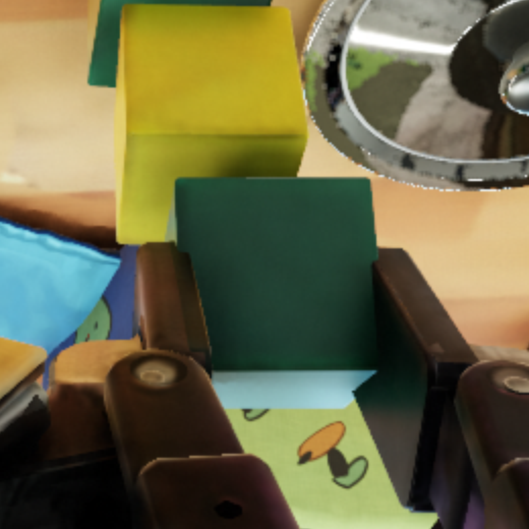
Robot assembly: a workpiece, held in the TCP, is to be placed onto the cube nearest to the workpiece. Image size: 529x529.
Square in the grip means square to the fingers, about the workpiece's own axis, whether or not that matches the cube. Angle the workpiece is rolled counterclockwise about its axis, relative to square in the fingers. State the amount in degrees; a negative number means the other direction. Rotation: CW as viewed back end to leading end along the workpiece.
+1.7
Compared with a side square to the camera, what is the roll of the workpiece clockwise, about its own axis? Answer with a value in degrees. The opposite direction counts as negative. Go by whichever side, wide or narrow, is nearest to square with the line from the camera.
+9.1
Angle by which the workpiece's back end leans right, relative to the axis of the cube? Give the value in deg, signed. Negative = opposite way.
-2.7
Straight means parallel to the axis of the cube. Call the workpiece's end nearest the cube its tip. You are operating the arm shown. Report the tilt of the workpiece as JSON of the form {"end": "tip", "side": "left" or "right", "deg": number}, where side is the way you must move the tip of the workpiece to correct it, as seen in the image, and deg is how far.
{"end": "tip", "side": "left", "deg": 2.7}
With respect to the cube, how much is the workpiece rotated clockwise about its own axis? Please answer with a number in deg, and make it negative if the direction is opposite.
-2.8
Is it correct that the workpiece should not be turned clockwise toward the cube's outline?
No
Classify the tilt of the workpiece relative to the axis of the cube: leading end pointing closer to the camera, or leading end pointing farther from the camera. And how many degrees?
15.1° closer
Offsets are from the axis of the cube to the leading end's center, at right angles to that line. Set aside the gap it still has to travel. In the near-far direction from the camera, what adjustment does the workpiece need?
Move it farther from the camera.
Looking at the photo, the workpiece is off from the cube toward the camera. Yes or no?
Yes
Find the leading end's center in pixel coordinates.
(259, 210)
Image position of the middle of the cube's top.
(207, 194)
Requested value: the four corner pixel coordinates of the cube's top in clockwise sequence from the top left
(128, 131), (313, 136), (276, 249), (115, 246)
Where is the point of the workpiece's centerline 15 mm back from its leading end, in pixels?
(264, 301)
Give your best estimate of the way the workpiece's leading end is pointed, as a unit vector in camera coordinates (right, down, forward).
[0.00, -0.94, 0.34]
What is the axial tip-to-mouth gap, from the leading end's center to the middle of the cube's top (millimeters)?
6.3
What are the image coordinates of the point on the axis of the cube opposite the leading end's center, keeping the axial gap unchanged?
(210, 226)
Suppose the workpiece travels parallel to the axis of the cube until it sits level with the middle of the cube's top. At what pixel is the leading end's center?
(256, 179)
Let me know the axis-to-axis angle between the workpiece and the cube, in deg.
15.4
